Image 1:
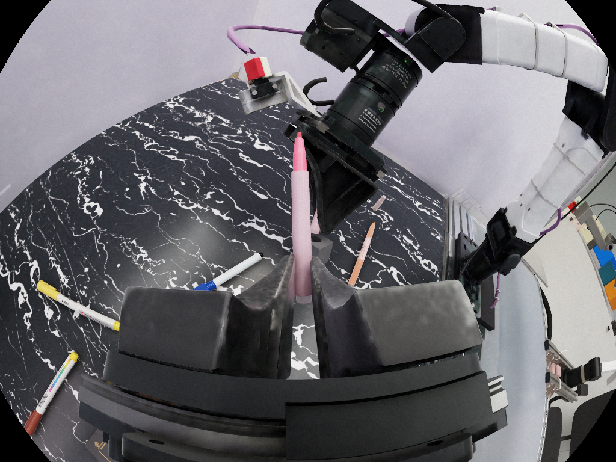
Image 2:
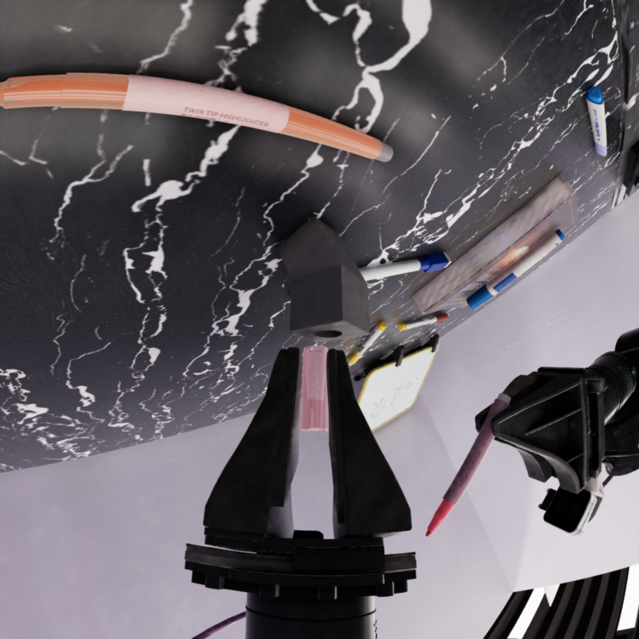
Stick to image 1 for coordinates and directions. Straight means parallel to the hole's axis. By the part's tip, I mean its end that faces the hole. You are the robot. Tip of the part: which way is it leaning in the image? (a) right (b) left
b

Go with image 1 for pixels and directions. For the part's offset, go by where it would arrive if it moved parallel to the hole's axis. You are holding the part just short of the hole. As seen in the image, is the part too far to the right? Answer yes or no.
No

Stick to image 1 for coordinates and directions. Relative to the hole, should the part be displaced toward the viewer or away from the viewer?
Toward the viewer

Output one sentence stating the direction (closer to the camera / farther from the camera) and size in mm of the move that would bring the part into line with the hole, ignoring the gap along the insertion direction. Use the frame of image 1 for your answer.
Move it 5 mm closer to the camera.

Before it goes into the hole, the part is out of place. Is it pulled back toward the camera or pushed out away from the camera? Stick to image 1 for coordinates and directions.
Pushed out
